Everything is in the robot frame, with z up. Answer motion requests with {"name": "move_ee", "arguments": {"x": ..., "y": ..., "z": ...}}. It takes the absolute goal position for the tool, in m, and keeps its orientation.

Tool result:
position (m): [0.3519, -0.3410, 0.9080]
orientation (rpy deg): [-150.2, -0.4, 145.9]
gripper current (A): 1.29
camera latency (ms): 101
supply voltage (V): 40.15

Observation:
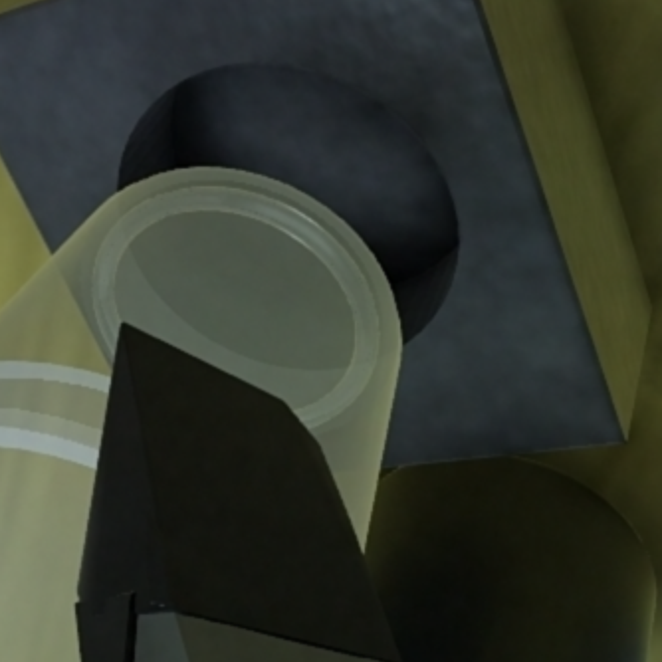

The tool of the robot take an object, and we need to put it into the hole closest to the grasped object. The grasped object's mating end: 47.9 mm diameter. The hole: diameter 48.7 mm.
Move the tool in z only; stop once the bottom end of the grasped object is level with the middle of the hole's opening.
{"name": "move_ee", "arguments": {"x": 0.3519, "y": -0.3410, "z": 0.8904}}
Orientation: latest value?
[-150.2, -0.4, 145.9]
